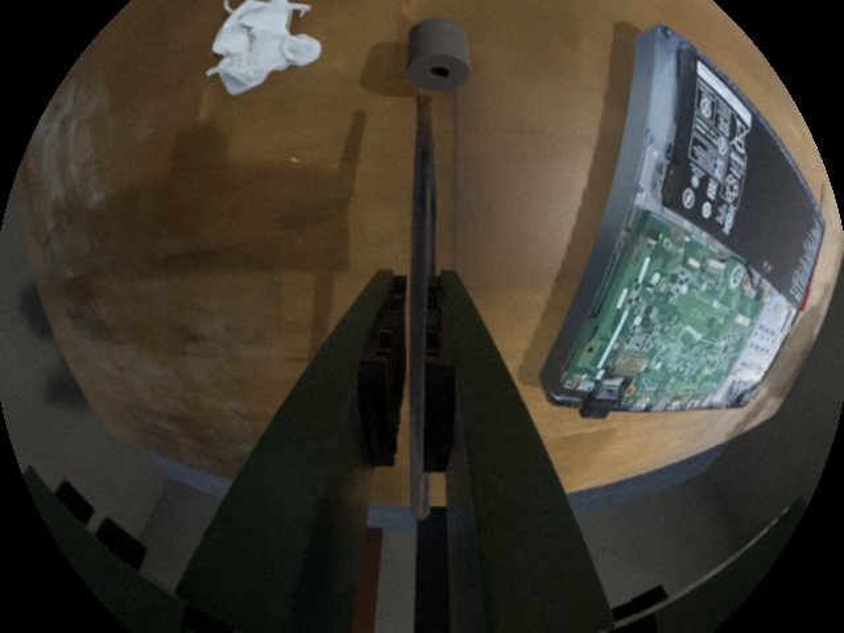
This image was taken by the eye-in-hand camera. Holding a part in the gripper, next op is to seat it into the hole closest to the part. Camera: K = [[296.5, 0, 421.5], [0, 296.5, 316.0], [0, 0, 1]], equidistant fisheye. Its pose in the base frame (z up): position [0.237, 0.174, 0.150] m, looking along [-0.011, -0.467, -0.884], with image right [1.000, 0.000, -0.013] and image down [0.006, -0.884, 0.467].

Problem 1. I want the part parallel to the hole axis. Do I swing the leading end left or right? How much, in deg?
0°
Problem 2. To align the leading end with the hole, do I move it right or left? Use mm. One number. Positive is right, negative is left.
4.7
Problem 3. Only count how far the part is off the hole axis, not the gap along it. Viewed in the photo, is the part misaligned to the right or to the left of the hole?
Left
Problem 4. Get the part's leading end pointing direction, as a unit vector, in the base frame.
[0.00, 0.95, -0.32]
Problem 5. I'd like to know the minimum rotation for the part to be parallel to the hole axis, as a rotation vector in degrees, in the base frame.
[-4, 0, 0]
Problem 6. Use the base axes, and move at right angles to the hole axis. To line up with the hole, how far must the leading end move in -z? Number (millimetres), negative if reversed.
2.8
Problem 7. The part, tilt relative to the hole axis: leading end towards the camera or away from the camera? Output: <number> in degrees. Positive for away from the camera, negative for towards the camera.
-4
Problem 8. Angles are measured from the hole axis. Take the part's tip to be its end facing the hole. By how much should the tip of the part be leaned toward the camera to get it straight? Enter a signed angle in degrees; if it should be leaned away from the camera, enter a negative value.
-4°
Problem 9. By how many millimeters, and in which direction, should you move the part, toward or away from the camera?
3.1 mm away from the camera
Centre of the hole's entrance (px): [438, 73]
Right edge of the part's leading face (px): [432, 98]
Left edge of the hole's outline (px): [427, 73]
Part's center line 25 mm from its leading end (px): [423, 171]
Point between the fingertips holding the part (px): [416, 313]
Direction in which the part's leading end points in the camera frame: [0.01, -0.99, -0.16]
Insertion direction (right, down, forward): [0.00, -1.00, -0.08]
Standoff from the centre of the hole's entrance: 14.0 mm
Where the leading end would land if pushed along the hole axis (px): [423, 67]
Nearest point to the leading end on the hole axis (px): [439, 104]
